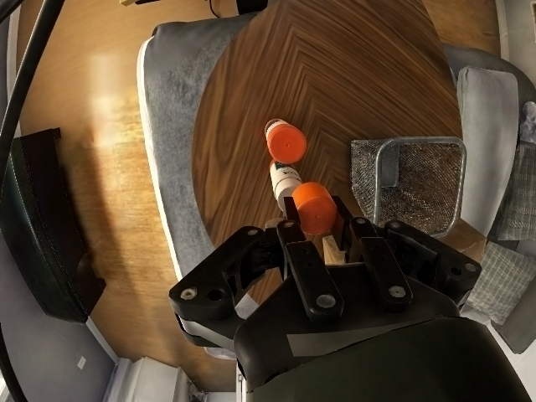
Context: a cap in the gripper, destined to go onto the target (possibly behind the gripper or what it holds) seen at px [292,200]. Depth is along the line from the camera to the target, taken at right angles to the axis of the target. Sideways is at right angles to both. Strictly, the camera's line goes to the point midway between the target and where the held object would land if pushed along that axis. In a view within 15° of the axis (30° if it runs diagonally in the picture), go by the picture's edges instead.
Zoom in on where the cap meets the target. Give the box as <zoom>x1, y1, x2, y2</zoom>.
<zoom>260, 140, 360, 240</zoom>
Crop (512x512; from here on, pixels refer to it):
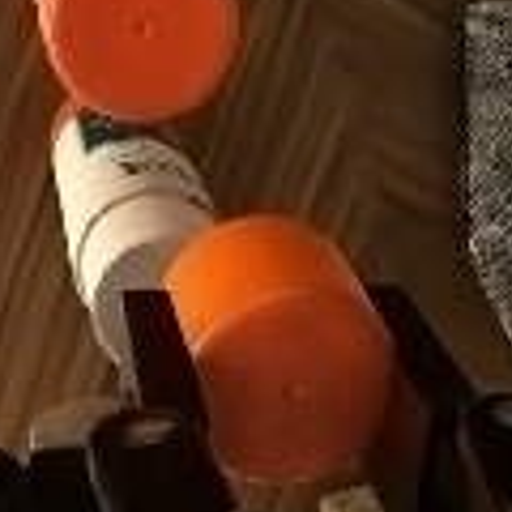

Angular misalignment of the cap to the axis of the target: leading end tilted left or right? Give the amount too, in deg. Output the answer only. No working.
1.5 deg right
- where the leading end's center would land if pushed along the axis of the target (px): [230, 259]
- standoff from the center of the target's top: 19.8 mm
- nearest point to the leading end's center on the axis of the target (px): [187, 362]
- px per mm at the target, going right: 6.5
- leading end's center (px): [256, 309]
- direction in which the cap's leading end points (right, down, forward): [-0.02, -0.41, 0.91]

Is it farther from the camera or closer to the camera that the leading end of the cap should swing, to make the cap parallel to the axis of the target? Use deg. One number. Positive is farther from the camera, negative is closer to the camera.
+0.8
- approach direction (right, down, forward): [-0.04, -0.38, 0.92]

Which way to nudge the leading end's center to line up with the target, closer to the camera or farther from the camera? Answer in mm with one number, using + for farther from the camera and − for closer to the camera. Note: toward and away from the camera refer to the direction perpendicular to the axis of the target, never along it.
+3.2

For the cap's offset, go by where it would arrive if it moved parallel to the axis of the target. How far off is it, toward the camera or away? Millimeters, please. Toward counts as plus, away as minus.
+3.2 mm
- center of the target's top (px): [168, 308]
